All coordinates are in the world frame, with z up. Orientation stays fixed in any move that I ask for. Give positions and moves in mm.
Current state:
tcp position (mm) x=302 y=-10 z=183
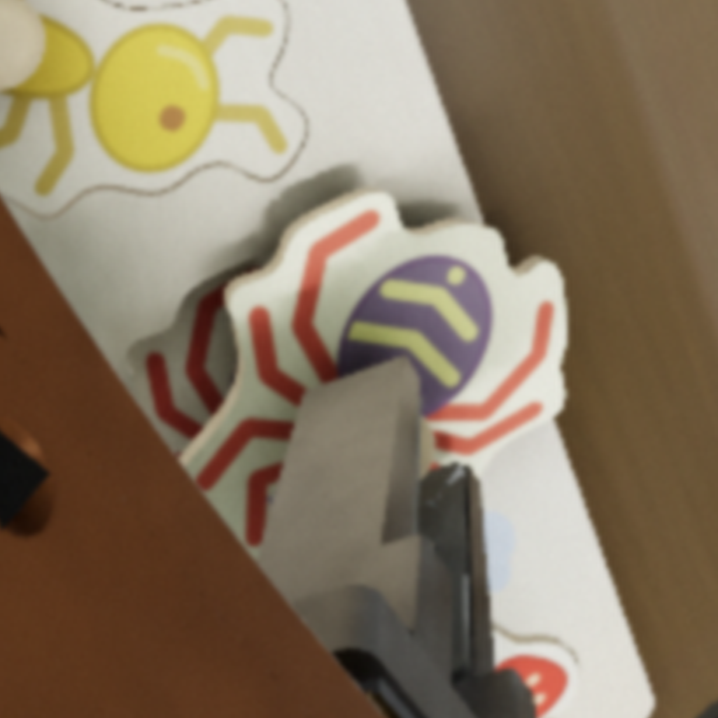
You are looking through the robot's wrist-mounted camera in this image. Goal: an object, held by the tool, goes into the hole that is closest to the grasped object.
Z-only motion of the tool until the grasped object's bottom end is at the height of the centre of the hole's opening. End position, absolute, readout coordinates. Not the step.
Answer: x=302 y=-10 z=173
